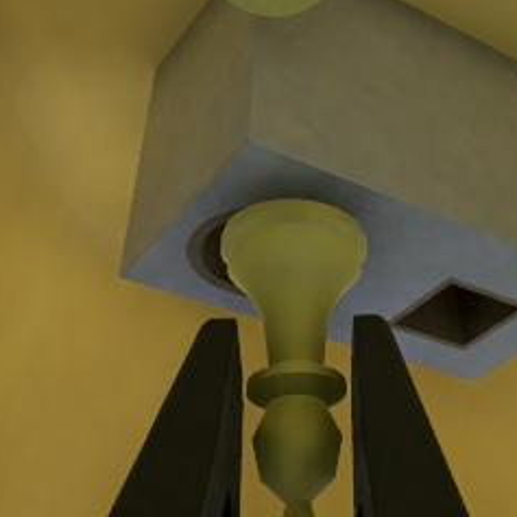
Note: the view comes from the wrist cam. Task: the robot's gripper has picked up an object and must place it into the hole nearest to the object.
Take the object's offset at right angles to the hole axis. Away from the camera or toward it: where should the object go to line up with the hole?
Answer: Away from it

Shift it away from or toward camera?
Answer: Away

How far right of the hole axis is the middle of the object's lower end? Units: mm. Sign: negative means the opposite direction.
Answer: +2.1

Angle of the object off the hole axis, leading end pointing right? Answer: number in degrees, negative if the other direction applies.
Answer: 0
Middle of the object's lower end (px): [294, 238]
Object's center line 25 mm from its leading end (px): [291, 463]
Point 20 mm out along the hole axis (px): [270, 417]
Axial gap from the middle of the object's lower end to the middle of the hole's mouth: 2.7 mm
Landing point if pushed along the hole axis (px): [295, 218]
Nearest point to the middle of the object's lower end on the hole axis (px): [275, 275]
